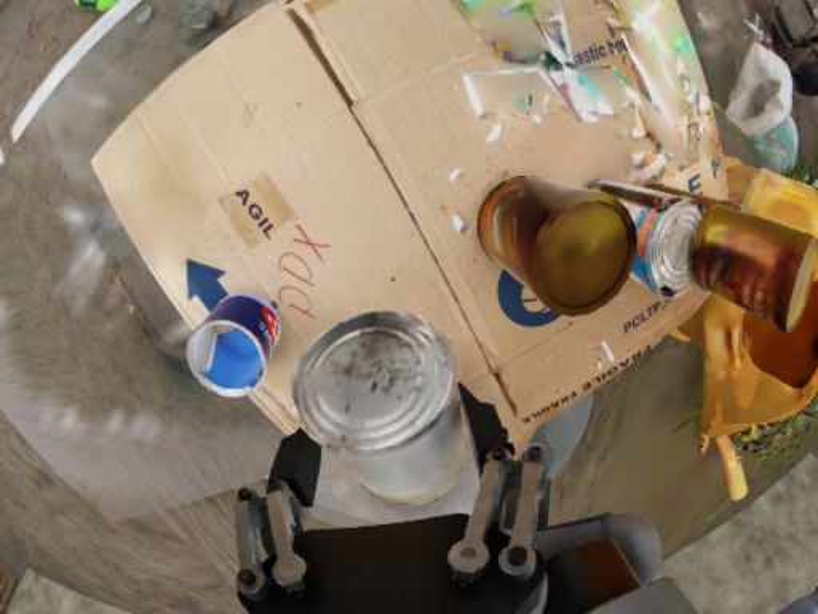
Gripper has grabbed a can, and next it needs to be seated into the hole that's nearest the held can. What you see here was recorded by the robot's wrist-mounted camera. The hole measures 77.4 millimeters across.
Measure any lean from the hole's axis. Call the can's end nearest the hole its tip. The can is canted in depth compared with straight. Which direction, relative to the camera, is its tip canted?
Away from the camera
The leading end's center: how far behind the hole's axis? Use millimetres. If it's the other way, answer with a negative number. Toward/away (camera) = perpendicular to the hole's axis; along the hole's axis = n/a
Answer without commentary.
-8.3
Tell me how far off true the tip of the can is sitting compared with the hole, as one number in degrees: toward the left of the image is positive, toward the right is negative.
-13°
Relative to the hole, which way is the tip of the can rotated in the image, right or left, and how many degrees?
Right, 13 degrees
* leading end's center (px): (408, 451)
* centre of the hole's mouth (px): (406, 458)
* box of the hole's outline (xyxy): [352, 414, 458, 507]
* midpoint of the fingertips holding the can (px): (389, 394)
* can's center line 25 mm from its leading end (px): (401, 437)
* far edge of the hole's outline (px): (416, 415)
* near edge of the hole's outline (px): (395, 507)
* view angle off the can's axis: 22 degrees
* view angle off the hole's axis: 24 degrees
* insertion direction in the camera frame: [-0.09, 0.74, 0.67]
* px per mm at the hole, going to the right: 1.4
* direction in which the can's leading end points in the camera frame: [0.16, 0.68, 0.71]
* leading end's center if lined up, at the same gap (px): (410, 440)
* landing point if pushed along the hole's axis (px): (404, 468)
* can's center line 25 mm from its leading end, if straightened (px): (412, 434)
